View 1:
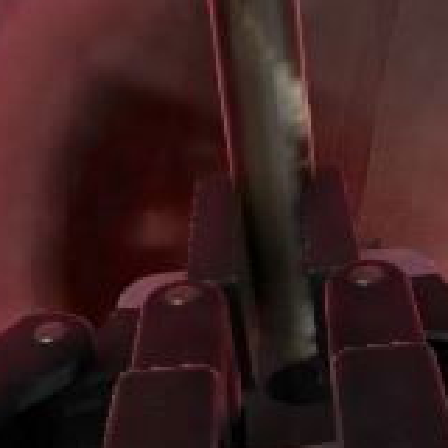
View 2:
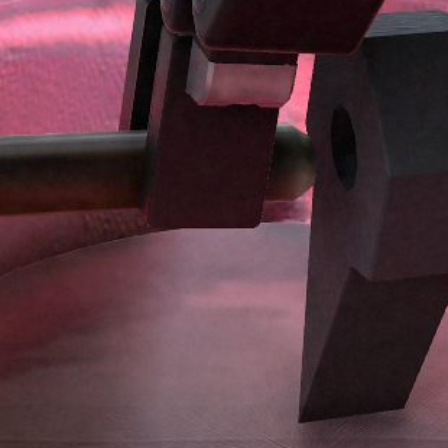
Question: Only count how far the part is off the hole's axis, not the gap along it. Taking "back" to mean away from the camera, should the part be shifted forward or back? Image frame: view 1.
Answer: forward

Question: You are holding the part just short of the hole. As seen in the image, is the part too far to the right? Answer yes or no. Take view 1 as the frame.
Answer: No

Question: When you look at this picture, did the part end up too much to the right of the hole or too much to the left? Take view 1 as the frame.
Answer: left

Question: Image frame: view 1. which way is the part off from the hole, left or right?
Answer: left

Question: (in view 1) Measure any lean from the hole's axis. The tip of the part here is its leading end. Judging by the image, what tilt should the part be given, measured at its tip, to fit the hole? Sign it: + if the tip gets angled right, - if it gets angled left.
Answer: -1.5°

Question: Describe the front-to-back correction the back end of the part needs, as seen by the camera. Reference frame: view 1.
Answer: Leaning away from the camera
